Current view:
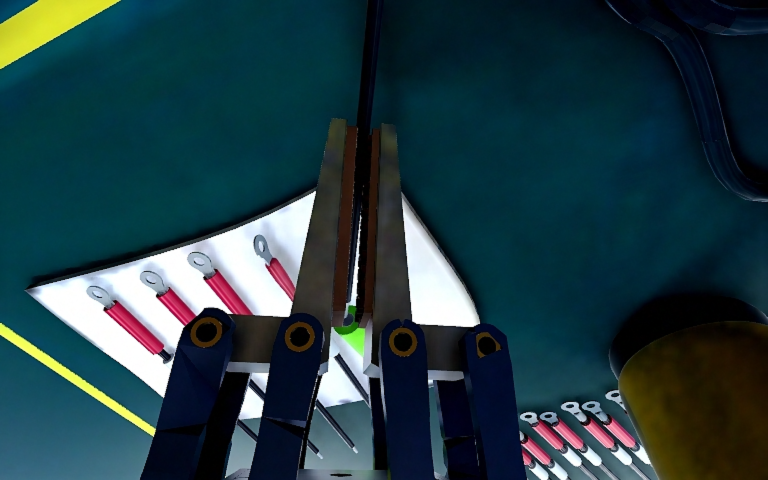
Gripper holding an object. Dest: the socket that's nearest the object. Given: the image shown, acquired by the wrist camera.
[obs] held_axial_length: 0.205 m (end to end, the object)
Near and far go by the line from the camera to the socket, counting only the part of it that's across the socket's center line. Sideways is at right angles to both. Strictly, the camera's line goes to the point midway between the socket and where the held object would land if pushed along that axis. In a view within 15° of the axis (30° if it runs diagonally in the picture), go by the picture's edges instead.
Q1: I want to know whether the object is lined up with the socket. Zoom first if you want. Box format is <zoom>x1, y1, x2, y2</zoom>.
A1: <zoom>260, 260, 360, 360</zoom>
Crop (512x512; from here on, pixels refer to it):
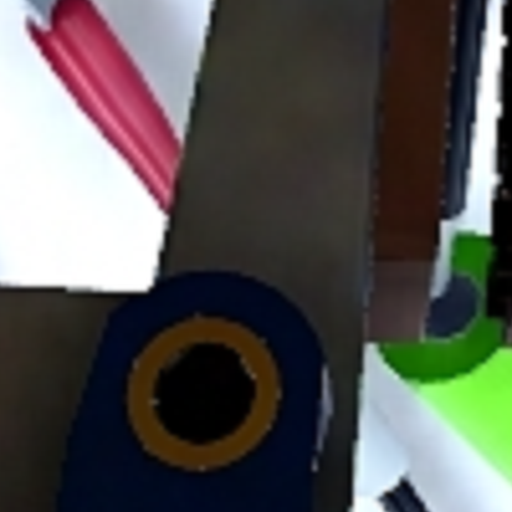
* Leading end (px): [432, 287]
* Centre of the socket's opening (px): [446, 305]
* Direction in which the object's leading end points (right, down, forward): [-0.13, 0.78, 0.61]
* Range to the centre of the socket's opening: 17.1 cm
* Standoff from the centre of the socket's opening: 3.1 mm
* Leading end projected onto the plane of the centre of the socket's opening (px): [447, 303]
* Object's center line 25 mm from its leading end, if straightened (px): [292, 136]
